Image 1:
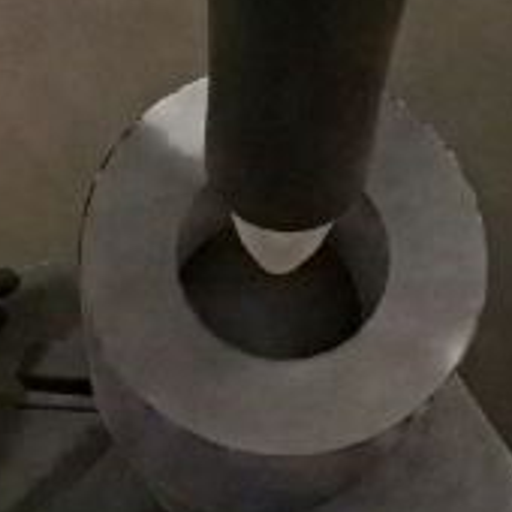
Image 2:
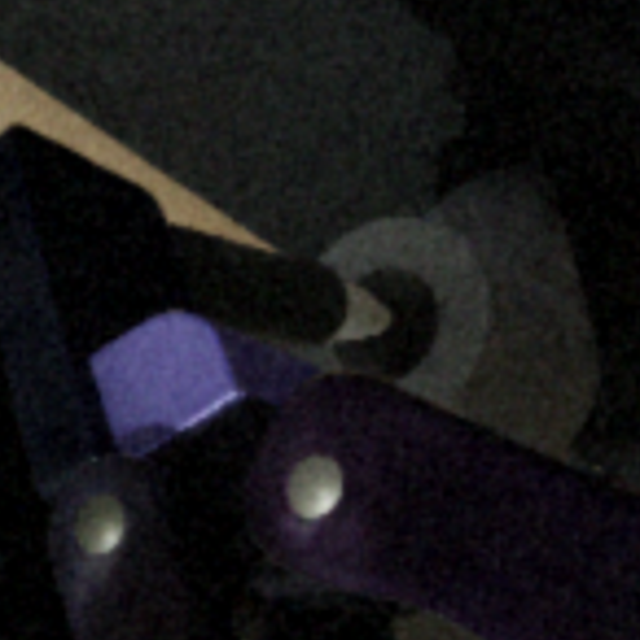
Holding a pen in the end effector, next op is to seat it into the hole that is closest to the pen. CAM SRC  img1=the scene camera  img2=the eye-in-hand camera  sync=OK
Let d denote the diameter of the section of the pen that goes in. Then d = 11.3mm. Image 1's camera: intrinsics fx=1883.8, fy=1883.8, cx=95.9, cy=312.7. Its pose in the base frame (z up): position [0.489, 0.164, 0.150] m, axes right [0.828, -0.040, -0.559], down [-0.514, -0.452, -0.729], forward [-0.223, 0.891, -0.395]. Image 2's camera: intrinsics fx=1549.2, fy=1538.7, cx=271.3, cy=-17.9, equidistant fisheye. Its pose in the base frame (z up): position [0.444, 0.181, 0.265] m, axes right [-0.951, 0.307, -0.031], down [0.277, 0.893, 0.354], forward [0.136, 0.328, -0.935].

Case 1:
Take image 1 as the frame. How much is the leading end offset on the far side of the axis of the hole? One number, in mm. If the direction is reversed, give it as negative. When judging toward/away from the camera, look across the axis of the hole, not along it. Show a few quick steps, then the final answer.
Image 1: leading end at (279, 251), hole at (282, 255)
Image 2: leading end at (379, 319), hole at (384, 325)
Let g be the gap along the axis, d the offset away from image 1's camera, and s the offset to the right in image 1
s ≈ -0.3 mm
In image 1 it looks 0.2 mm out along the axis: 0.26 g + 0.96 d = 0.2
In image 2 it looks 0.9 mm out along the axis: 0.54 g + 0.07 d + 0.84 s = 0.9
Solving: g = 2.2 mm, d = -0.4 mm
Answer: -0.4
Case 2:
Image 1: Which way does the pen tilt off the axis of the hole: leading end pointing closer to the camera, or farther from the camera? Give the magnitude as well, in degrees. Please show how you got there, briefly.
Leading end at (279, 251)
30 mm back along its center line: (293, 73)
If it were straight, that would be at (316, 125)
The difference has a component of 44.8 px farther from the camera
At about 15.55 px/mm, that's 44.8 / 15.55 = 2.9 mm
Its tail end leans asin(2.9 / 30) = 6° that way, so its leading end points closer to the camera
Answer: Closer, 6 deg
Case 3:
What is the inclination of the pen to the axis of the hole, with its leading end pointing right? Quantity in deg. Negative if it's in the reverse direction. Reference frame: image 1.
4
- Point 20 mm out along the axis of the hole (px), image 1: (305, 179)
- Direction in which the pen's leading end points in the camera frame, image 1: [0.06, 0.33, 0.94]
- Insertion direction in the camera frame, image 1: [0.02, 0.22, 0.97]
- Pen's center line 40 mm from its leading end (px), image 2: (208, 281)
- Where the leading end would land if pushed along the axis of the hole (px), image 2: (387, 323)
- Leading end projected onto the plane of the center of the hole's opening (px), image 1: (277, 259)
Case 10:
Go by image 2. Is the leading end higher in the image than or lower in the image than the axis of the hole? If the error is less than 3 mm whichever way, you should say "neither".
neither
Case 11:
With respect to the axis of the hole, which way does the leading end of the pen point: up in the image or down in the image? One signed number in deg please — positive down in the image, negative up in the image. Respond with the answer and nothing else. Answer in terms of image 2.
-6
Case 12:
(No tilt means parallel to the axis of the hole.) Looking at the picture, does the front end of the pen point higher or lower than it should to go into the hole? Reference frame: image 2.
higher
